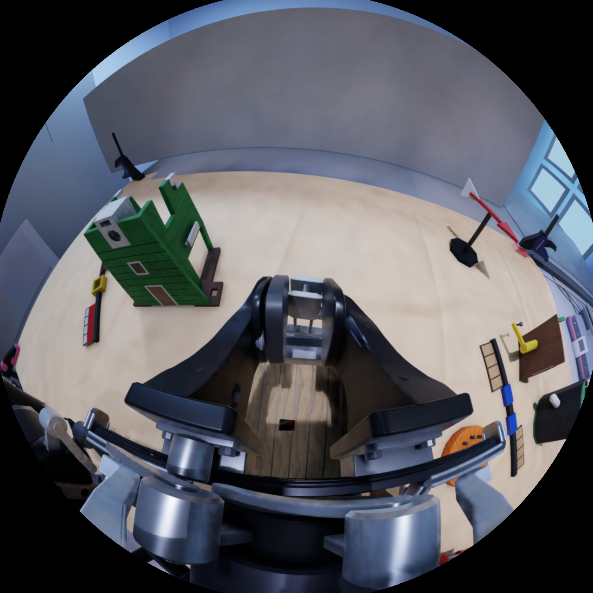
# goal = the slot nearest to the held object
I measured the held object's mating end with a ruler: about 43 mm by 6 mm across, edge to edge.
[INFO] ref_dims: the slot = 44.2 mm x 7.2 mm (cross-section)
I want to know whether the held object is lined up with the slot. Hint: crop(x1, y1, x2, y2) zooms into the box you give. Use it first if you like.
crop(240, 270, 360, 390)
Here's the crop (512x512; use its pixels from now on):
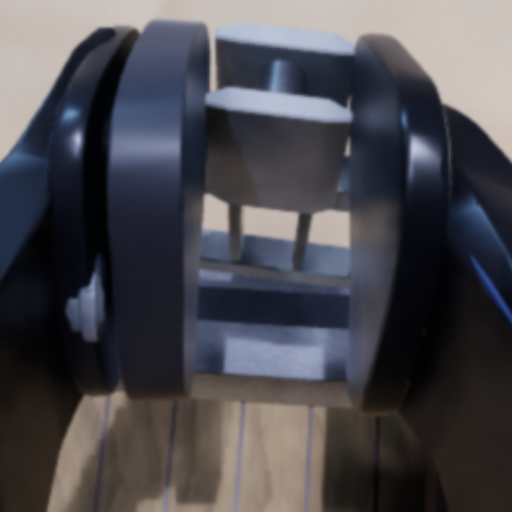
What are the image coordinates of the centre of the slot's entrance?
[272, 307]
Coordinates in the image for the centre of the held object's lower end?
[265, 270]
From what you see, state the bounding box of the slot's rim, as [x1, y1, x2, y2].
[159, 283, 383, 331]
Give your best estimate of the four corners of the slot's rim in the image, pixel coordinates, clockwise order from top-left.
[163, 283], [383, 297], [383, 331], [159, 316]
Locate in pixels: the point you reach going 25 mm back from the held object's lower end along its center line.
[270, 213]
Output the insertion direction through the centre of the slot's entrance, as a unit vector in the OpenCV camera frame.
[0.00, 0.52, 0.85]
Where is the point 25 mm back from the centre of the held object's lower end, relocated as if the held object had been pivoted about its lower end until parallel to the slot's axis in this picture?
[269, 213]
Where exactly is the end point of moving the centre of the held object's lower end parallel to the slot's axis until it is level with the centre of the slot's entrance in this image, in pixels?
[263, 296]
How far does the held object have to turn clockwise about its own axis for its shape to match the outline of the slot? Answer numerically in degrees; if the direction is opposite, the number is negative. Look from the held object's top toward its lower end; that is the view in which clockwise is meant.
-4
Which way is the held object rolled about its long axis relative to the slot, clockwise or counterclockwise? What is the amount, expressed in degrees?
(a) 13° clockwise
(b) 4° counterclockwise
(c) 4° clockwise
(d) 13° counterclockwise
c
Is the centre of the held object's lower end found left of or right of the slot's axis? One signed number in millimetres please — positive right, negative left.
-2.0
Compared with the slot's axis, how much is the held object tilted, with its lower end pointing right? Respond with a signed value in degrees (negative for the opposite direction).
0
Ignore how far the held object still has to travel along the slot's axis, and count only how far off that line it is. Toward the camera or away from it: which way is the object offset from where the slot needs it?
Away
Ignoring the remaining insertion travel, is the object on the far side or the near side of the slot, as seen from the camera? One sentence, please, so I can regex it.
It is on the far side.
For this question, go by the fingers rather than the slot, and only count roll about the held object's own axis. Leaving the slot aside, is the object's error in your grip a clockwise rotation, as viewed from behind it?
Yes
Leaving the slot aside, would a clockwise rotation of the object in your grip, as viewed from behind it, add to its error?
Yes
